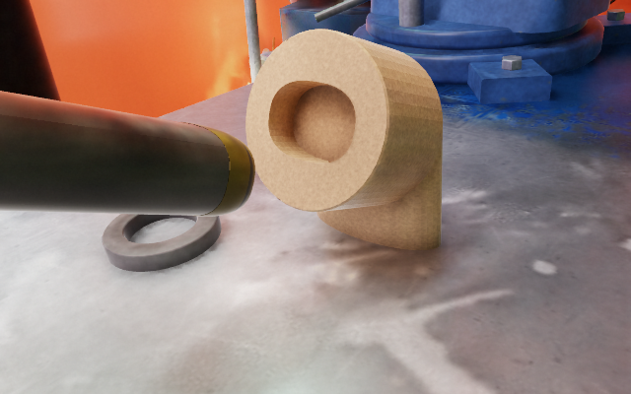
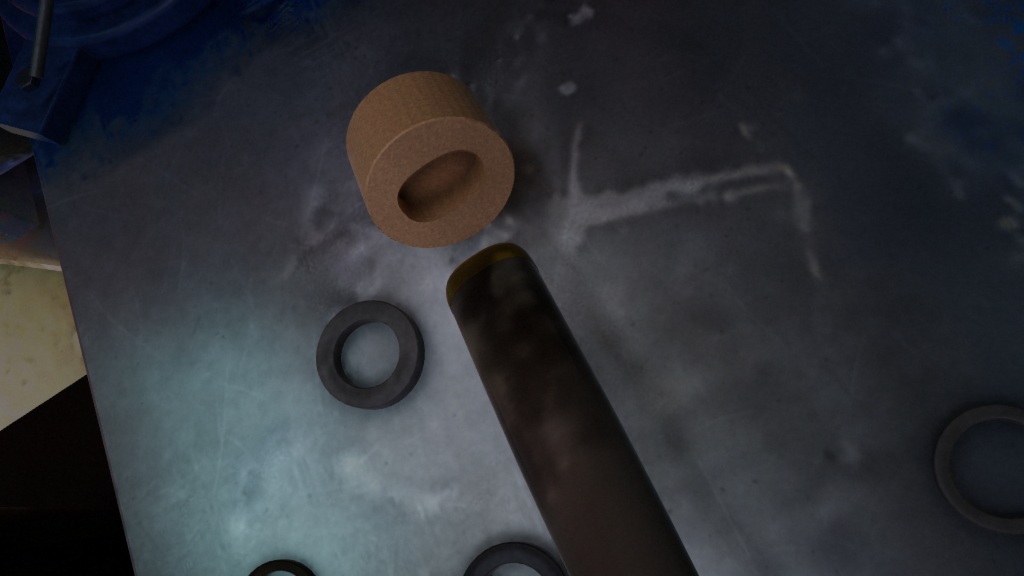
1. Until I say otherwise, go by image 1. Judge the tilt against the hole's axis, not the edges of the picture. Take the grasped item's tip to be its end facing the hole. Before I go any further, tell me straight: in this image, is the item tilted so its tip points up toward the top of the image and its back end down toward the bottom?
No
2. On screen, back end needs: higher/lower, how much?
Lower, 5°
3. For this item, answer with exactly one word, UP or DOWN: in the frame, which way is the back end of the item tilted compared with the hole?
UP
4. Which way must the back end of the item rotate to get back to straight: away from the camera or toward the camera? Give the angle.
Away from the camera, 2°
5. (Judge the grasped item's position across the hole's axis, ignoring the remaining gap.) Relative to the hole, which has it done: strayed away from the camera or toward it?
away
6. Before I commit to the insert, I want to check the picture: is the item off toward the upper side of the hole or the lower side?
It's off toward the lower side in the picture.
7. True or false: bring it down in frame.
False
